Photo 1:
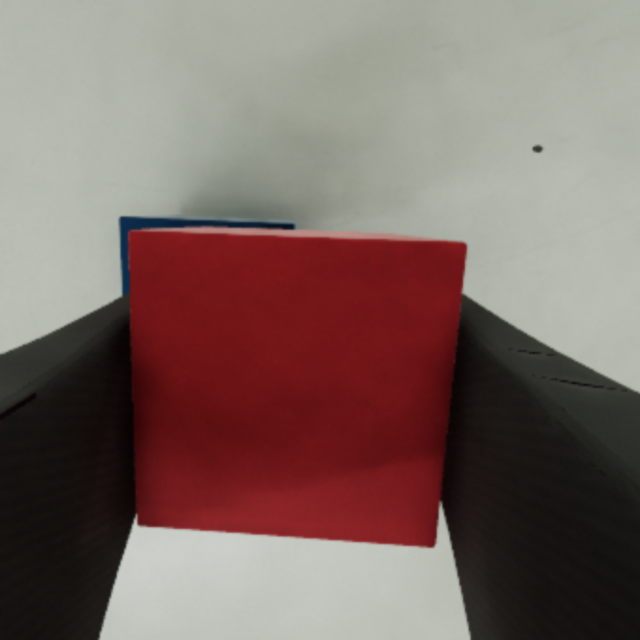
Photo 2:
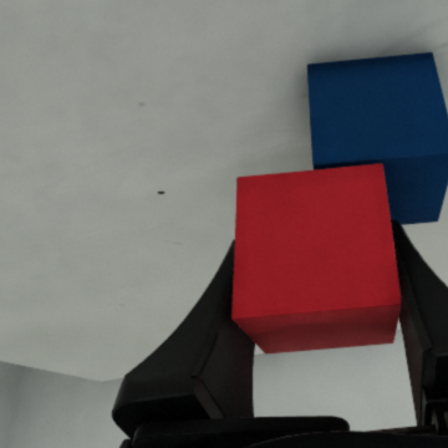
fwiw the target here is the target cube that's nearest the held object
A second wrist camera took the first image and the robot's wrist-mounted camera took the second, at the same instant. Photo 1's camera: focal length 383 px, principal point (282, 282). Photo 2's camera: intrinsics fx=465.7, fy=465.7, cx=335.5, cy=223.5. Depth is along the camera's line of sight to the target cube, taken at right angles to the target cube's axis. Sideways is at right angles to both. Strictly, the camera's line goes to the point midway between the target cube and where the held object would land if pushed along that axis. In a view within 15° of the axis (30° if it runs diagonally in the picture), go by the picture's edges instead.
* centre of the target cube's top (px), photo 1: (205, 307)
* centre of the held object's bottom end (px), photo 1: (294, 318)
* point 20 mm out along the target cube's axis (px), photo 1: (184, 327)
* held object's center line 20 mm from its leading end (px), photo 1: (292, 339)
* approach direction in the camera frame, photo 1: [0.06, -0.18, 0.98]
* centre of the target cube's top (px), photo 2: (382, 197)
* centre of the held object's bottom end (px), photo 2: (316, 205)
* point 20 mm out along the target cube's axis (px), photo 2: (389, 243)
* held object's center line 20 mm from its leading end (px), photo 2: (319, 252)
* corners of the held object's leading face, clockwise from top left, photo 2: (236, 175), (383, 162), (379, 228), (264, 238)
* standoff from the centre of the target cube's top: 0.002 m
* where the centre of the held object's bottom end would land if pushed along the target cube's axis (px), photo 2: (316, 201)
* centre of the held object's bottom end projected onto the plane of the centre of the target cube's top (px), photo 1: (294, 317)
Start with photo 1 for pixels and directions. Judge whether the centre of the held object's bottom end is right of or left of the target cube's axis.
right
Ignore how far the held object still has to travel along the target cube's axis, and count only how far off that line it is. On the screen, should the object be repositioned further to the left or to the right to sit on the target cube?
It should be repositioned further to the left.
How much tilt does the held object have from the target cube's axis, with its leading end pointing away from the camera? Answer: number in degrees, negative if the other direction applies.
2
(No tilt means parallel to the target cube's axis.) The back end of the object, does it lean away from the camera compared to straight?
No
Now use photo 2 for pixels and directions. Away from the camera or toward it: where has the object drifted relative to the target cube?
Toward it
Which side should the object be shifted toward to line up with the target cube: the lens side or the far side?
the far side
